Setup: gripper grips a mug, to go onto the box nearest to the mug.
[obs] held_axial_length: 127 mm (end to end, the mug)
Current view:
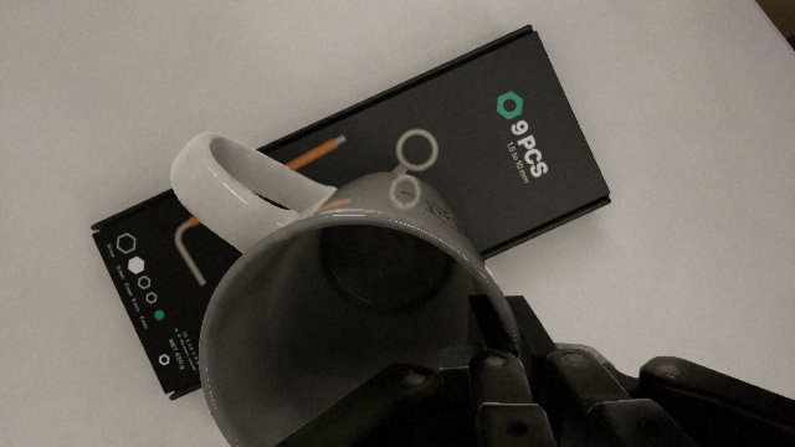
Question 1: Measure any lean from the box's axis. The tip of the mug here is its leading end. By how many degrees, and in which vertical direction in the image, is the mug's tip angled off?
12° up
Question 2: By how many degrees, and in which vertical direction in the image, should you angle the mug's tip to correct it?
12° down
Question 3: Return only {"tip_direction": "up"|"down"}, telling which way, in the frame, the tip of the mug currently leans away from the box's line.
{"tip_direction": "up"}
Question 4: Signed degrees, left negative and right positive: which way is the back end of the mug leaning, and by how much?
-2°
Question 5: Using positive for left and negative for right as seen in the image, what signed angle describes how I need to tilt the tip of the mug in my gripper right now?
2°
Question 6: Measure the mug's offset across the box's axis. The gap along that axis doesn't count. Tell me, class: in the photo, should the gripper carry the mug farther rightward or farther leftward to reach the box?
It should carry it farther leftward.
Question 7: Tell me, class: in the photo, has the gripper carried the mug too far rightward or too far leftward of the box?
It has carried it too far rightward.
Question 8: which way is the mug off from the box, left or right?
right
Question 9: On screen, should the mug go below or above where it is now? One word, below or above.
above
